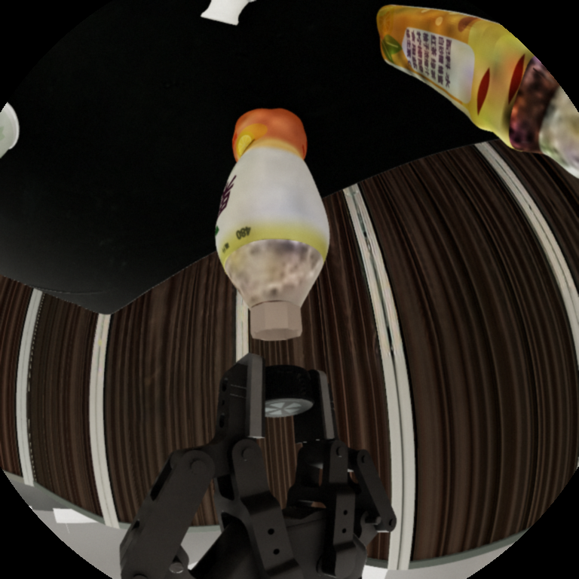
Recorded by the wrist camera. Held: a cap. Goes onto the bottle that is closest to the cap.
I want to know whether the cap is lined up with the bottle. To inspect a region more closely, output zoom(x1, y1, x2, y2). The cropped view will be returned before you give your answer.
zoom(220, 310, 340, 430)
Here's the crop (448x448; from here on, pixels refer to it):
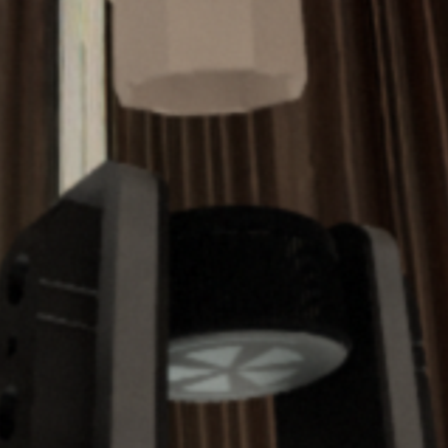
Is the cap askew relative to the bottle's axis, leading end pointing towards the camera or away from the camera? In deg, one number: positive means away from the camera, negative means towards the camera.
22.3
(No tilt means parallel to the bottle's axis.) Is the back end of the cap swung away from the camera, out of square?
No
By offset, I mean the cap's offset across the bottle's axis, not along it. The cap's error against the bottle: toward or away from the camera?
Away
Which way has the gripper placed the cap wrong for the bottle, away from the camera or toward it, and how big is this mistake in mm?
Away from the camera, 10.3 mm.
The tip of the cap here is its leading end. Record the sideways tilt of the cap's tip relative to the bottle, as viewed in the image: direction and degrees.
Left, 2.0°
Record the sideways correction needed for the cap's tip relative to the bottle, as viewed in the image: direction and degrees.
Right, 2.0°
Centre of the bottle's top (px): (210, 94)
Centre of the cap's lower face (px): (217, 259)
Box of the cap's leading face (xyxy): [101, 204, 333, 303]
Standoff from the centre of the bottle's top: 20.9 mm
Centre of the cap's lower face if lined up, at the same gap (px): (220, 255)
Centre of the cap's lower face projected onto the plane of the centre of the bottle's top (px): (208, 111)
